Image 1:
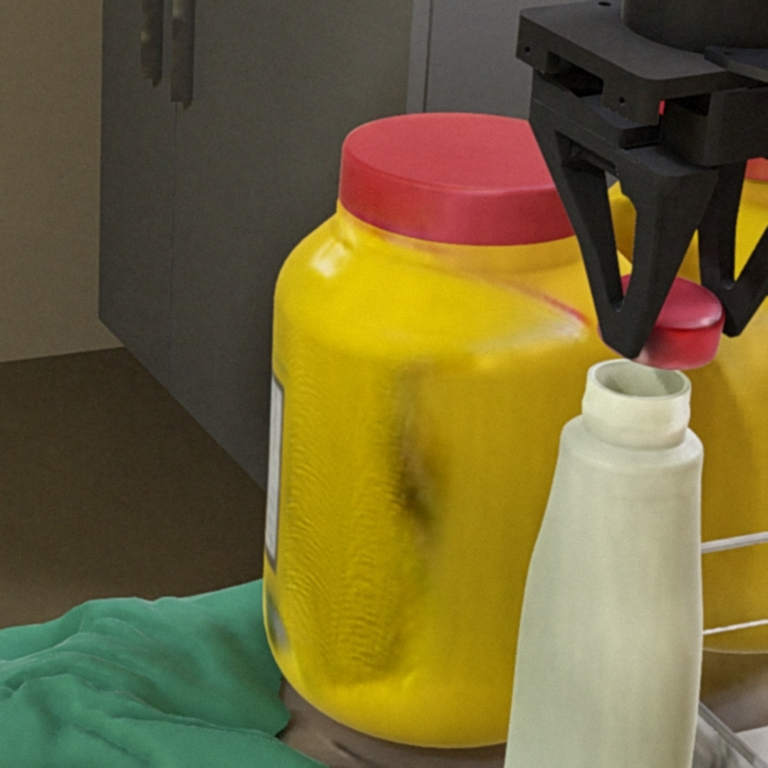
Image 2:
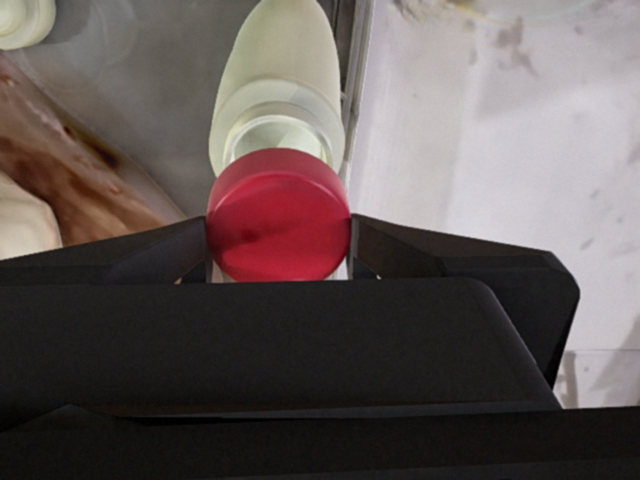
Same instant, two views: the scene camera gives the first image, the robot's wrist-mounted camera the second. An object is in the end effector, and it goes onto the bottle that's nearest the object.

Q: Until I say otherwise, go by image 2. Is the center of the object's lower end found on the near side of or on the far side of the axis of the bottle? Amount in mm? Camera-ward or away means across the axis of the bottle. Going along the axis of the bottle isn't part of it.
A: Far side, 6 mm

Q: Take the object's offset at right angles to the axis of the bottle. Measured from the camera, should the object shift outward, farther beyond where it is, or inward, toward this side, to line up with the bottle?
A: Inward

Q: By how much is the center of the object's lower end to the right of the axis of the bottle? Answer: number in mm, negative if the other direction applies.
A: 0

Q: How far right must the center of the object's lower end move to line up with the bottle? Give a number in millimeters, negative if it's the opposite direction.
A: 0

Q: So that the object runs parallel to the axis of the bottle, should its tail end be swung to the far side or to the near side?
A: Near side
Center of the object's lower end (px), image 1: (657, 338)
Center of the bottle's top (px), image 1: (639, 378)
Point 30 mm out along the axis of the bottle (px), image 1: (649, 290)
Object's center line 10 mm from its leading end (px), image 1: (663, 310)
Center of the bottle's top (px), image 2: (278, 169)
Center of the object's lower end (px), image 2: (279, 210)
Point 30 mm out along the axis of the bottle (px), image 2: (280, 208)
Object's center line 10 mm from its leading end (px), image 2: (279, 231)
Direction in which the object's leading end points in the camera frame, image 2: [-0.07, -0.57, 0.82]
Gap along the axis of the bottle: 16 mm
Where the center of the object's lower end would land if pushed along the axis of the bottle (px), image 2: (278, 190)
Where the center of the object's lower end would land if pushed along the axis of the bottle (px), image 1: (651, 385)

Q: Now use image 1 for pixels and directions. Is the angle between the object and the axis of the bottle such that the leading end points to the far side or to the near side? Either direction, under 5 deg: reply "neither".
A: Far side

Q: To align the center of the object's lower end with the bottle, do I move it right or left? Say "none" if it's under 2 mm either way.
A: Left

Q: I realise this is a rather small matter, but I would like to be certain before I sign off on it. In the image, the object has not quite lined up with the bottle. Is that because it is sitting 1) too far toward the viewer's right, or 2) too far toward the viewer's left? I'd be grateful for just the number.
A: 1
